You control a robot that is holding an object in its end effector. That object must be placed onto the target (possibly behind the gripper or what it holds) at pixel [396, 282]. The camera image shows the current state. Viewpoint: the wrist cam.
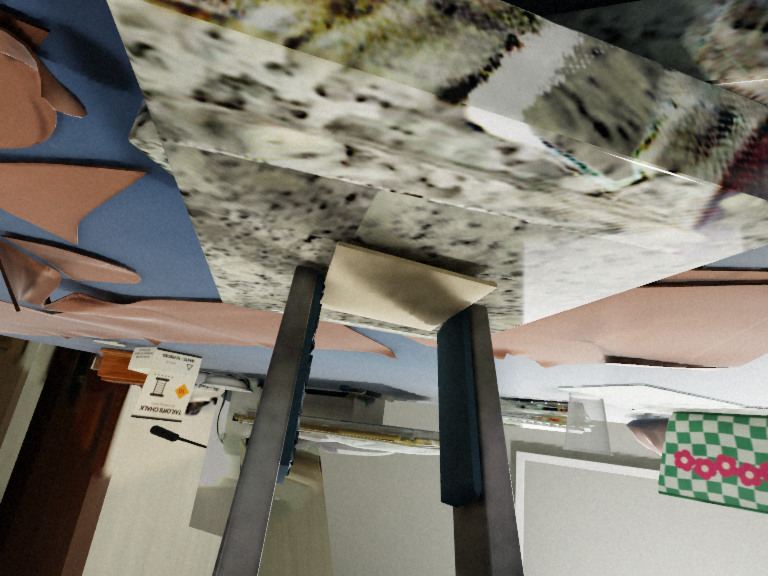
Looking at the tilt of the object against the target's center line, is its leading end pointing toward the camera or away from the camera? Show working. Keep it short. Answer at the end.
If it were straight, the object would be seen about 72° from end-on
It's seen about 69° from end-on
Its tail end leans 72 - 69 = 3° toward the camera, so its leading end points away from the camera
Final answer: away
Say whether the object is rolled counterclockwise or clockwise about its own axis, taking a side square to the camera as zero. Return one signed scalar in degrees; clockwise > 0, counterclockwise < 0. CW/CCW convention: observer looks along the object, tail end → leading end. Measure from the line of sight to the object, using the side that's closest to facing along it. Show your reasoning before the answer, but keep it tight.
Across its leading end, its midline runs from [327, 274] to [459, 302]
Square to the camera, that would run from [327, 279] to [464, 297]
So it's rolled about 13° clockwise
Final answer: +13
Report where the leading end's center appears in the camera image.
[395, 288]
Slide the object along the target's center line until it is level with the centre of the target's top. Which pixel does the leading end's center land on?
[396, 281]
